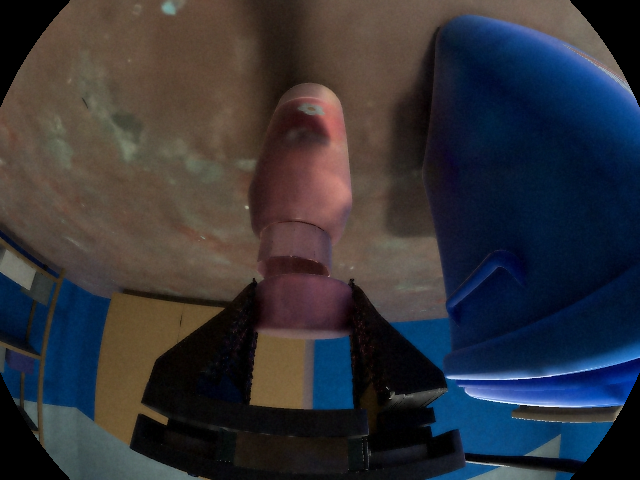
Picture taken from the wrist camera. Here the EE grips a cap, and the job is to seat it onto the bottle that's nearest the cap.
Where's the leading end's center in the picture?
[304, 289]
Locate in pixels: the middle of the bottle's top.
[293, 272]
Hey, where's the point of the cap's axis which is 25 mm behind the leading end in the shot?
[302, 333]
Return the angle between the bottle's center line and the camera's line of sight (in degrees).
67°
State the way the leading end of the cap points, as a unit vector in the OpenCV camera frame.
[0.01, -0.87, 0.49]
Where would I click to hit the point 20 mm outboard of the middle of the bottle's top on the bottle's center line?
[290, 304]
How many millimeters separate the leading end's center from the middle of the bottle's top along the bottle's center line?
13.8 mm
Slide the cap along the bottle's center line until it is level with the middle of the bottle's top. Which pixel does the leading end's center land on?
[305, 266]
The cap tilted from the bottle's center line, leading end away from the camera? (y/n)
No
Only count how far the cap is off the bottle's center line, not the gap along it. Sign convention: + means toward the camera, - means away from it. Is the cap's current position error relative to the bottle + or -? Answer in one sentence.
The error is +.
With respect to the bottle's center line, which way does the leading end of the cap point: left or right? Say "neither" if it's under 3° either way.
neither
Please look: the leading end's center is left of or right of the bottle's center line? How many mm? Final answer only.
Right, 7.3 mm
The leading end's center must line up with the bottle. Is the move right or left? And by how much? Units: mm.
Left, 7.3 mm
